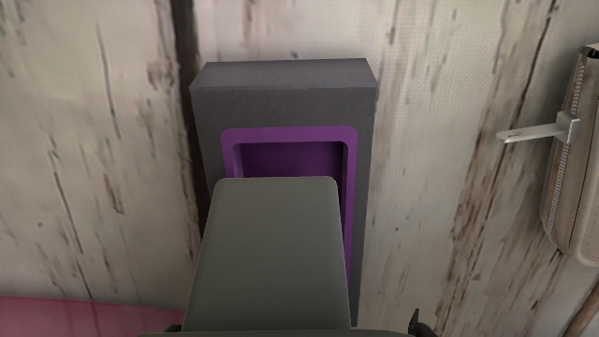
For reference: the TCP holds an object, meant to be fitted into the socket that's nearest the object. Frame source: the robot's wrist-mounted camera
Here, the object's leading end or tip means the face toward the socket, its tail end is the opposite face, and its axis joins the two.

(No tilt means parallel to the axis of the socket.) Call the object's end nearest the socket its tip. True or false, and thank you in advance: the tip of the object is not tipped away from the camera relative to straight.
True
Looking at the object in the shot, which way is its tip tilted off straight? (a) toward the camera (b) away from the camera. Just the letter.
a
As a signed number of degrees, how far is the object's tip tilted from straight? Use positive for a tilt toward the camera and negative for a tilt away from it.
+10°
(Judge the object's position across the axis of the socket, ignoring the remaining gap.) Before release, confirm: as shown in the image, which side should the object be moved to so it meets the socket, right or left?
Right
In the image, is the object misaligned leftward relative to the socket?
Yes
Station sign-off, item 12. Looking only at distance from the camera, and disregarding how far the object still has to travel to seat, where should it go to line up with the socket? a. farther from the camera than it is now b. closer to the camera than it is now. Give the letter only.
a
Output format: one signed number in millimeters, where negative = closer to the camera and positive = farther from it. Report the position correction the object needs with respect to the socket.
1.7
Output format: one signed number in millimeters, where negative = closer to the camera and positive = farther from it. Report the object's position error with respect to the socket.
-1.7
